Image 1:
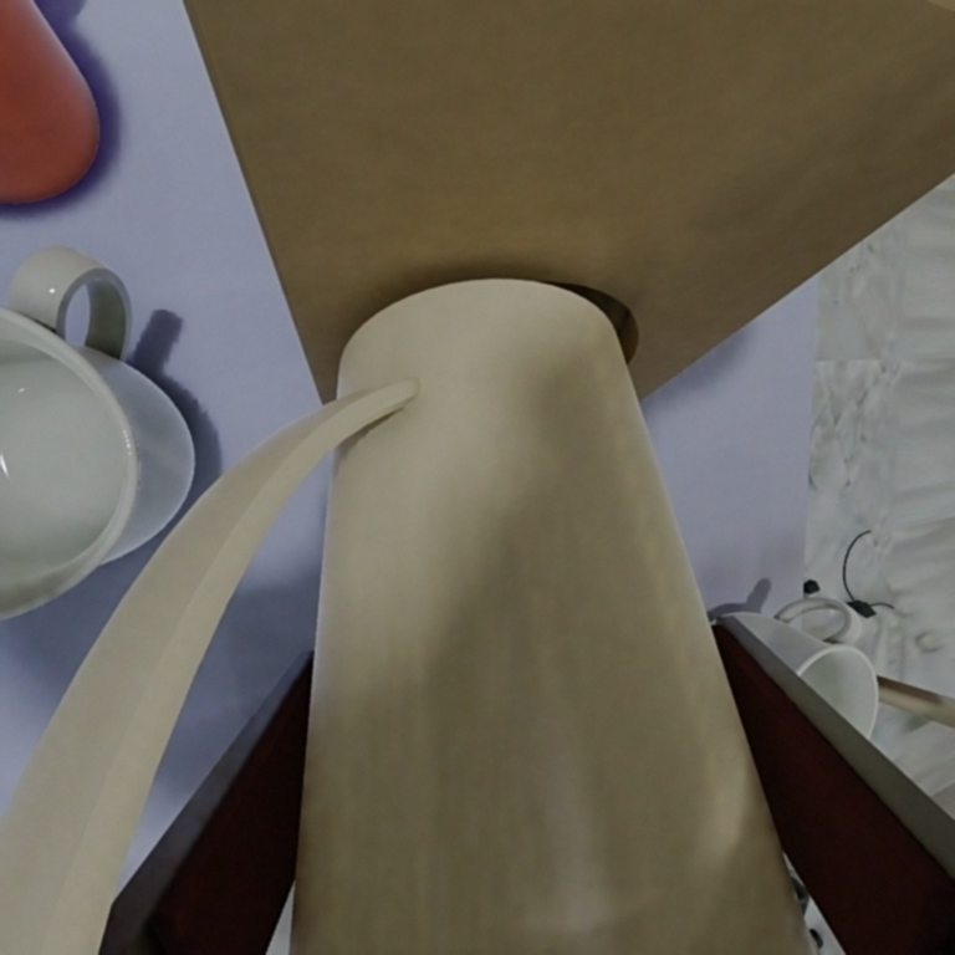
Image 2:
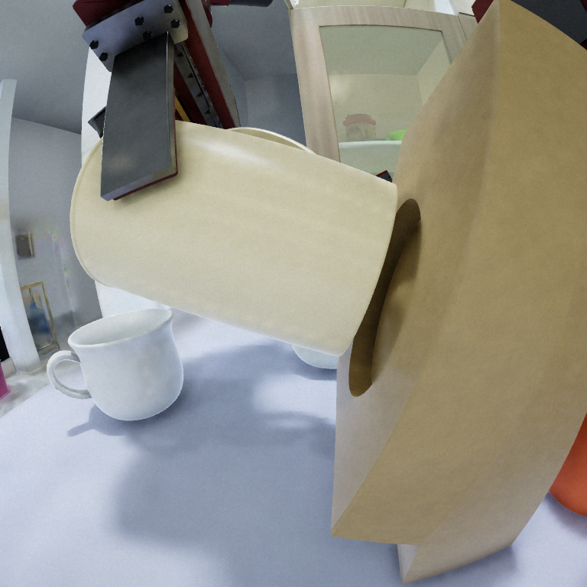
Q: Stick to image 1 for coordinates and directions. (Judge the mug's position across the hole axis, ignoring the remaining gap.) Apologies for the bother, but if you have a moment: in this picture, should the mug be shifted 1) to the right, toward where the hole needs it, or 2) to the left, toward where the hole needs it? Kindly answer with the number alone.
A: 1
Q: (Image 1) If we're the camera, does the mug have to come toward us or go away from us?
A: away from us
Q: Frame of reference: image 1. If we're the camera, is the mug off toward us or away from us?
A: toward us
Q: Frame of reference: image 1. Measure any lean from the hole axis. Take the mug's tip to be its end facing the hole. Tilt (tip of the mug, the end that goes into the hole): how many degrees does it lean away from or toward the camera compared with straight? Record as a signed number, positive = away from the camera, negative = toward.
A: 2°
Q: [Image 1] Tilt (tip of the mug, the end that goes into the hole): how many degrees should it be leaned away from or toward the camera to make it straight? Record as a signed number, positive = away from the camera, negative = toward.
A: -2°
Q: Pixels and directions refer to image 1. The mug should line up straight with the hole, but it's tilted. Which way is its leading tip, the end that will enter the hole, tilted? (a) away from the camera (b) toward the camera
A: a
